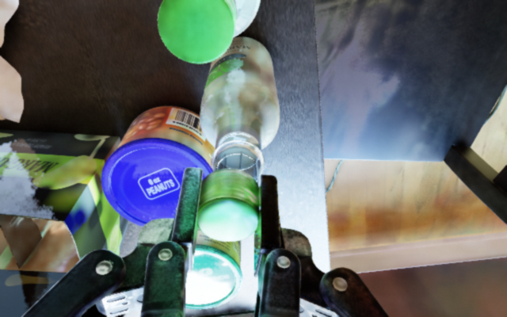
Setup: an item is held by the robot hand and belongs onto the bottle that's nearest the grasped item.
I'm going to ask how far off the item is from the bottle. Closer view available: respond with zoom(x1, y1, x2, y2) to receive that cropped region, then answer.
zoom(160, 130, 280, 250)
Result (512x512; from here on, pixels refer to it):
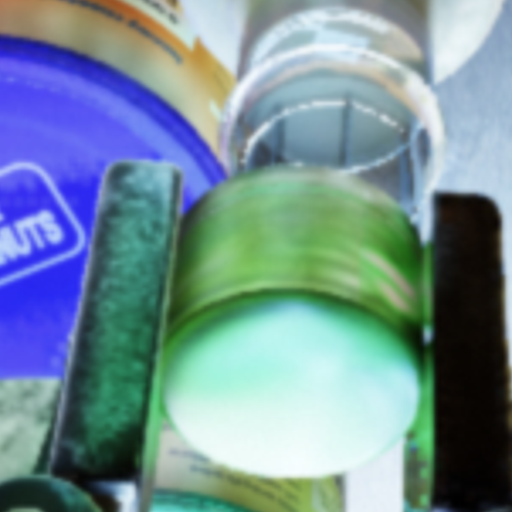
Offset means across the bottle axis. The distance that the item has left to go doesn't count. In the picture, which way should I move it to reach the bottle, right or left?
right
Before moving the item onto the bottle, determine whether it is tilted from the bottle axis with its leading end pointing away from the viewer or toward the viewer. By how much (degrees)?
Toward, 4.0°
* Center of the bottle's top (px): (328, 242)
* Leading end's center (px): (297, 261)
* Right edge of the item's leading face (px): (424, 268)
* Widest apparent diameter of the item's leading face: 255 px
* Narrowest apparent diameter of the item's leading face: 189 px
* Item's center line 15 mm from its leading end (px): (290, 369)
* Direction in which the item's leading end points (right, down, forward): [-0.01, -0.60, 0.80]
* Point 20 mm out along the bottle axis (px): (322, 375)
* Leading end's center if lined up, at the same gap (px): (327, 262)
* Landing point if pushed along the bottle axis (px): (299, 241)
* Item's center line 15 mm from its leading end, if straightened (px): (290, 361)
